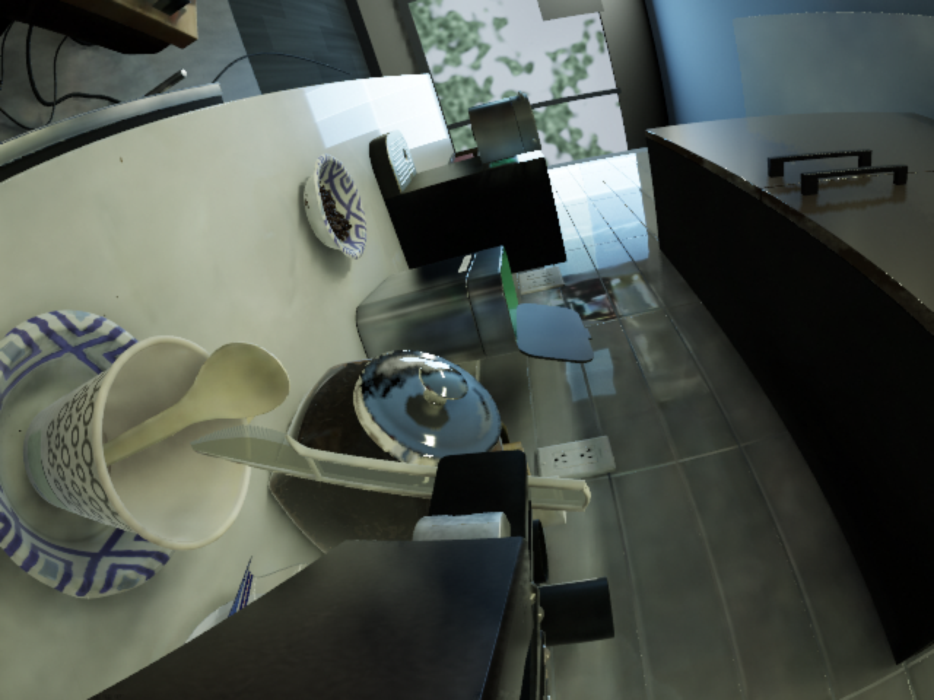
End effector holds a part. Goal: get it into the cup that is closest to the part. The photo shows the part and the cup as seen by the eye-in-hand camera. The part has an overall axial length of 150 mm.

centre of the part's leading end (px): (191, 446)
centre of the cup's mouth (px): (185, 442)
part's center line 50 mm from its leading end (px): (275, 465)
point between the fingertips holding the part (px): (488, 482)
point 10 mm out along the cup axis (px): (200, 439)
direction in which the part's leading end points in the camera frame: [-0.94, 0.00, 0.35]
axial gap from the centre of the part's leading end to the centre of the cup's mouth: 3.2 mm
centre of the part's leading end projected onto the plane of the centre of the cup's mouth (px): (186, 446)
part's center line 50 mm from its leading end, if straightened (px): (285, 432)

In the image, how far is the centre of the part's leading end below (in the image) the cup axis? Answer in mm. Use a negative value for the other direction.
+1.9

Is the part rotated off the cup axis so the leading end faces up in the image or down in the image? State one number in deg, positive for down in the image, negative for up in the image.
-12

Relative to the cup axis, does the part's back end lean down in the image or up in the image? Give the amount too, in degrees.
down, 12°

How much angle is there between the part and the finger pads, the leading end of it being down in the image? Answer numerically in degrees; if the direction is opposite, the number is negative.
0

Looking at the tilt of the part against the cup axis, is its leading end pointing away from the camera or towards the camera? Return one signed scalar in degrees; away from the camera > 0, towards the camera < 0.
+8

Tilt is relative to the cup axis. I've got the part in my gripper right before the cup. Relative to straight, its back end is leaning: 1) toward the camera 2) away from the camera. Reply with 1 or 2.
1
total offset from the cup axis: 1.9 mm
